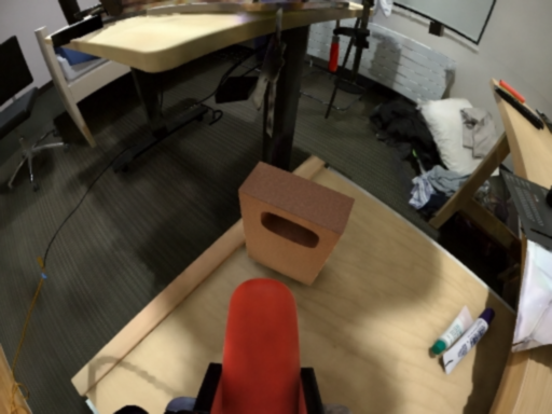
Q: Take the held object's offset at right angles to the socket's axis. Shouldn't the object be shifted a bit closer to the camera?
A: Yes
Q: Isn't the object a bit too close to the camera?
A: No
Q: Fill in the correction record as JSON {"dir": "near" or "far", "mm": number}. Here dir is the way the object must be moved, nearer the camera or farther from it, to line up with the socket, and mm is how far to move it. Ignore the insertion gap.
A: {"dir": "near", "mm": 5}
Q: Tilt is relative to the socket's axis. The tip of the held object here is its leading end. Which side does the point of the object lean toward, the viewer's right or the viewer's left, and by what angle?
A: The viewer's left, 26°
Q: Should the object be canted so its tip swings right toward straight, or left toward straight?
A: Right
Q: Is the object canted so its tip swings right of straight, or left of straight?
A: Left
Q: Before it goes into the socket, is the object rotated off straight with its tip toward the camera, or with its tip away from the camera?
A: It's rotated with its tip toward the camera.
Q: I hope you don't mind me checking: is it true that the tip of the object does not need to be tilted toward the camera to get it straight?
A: Yes
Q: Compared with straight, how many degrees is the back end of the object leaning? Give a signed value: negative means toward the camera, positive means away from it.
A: +8°
